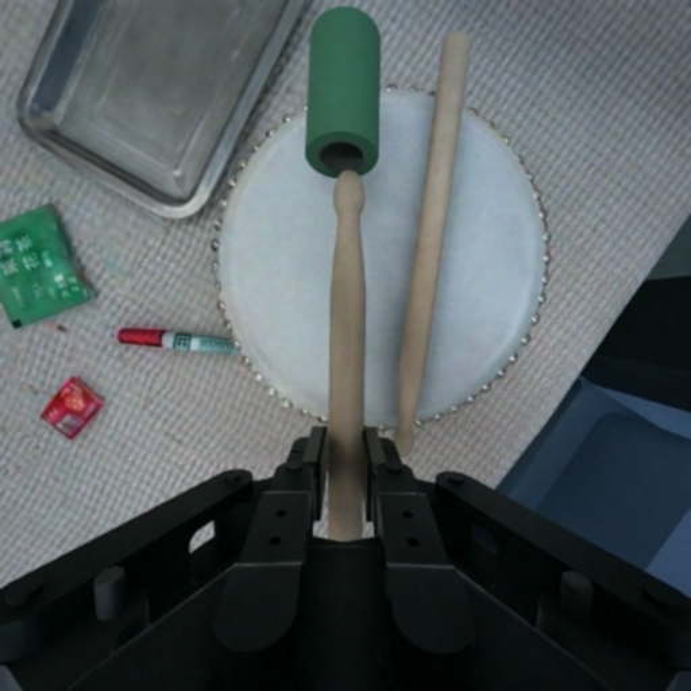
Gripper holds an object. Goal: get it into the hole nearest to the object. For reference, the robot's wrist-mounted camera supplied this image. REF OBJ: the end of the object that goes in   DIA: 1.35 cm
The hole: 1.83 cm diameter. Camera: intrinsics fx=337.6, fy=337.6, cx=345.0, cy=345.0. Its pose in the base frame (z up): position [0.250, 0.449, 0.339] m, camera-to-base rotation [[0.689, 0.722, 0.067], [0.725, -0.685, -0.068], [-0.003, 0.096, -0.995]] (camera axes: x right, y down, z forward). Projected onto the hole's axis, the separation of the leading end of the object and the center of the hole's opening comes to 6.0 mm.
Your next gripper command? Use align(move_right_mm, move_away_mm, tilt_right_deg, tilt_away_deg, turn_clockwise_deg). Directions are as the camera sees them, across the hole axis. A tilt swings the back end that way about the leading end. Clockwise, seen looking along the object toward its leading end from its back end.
align(-3.2, -0.1, -1, -10, 0)
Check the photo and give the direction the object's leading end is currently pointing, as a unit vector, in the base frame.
[-0.72, 0.70, -0.03]
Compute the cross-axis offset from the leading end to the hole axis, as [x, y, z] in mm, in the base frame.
[-2.3, -2.3, 0.1]
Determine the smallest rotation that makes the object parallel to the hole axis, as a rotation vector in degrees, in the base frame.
[-7, -7, -1]
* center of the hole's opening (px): (341, 157)
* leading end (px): (349, 171)
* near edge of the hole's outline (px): (342, 142)
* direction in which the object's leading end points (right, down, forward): [0.01, -1.00, -0.06]
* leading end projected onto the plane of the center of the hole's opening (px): (349, 158)
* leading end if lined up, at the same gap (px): (341, 171)
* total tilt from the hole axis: 9.7°
